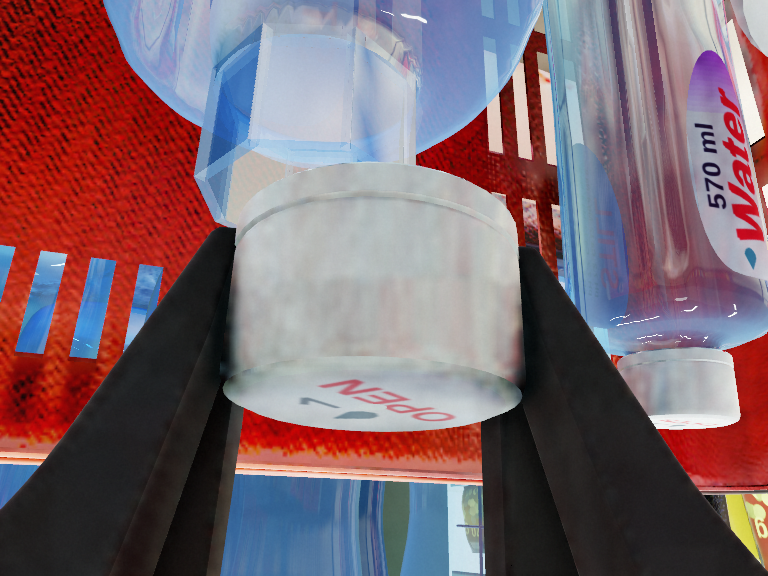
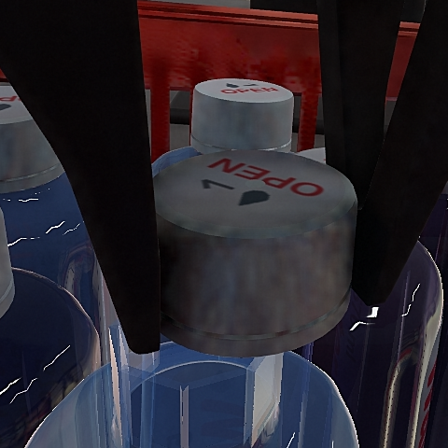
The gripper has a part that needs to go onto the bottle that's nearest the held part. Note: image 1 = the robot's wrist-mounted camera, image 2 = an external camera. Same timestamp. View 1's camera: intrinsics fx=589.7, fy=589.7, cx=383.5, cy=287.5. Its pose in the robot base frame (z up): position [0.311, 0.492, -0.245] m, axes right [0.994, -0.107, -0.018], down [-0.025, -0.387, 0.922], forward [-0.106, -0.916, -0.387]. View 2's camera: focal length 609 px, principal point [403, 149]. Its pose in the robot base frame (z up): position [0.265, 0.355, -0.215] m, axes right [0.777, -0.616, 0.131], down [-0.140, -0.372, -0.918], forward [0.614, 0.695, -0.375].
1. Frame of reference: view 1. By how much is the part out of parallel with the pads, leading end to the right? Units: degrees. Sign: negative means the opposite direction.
-1

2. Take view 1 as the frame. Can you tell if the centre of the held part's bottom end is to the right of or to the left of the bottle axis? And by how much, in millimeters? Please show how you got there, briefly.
Leading end at [377, 241], bottle at [308, 204]
Gap along the axis ≈ 4.7 mm
Pushed straight on, it lands at [378, 206]
Its miss has a component of 69.2 px to the right
Scale that way ≈ 8.31 px/mm
Offset = 69.2 / 8.31 = 8.3 mm
Answer: 8.3 mm right

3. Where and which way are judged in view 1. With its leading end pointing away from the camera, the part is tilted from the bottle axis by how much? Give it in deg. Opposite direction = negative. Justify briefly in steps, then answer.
Leading end at [377, 241]
10 mm back along its center line: [375, 320]
If it were straight, that would be at [375, 321]
The difference has a component of 0.7 px nearer to the camera
At about 3.07 px/mm, that's 0.7 / 3.07 = 0.2 mm
Its rear end leans asin(0.2 / 10) = 1° that way, so its leading end points further from the camera
Answer: +1
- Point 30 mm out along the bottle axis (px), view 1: [288, 462]
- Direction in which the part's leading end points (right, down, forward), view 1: [0.02, -0.91, 0.41]
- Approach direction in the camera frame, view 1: [0.02, -0.92, 0.39]
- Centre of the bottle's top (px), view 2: [198, 327]
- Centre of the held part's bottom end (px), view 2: [251, 292]
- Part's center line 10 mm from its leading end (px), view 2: [253, 238]
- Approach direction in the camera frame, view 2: [-0.13, 0.92, 0.38]
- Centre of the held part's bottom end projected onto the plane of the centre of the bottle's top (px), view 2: [250, 315]
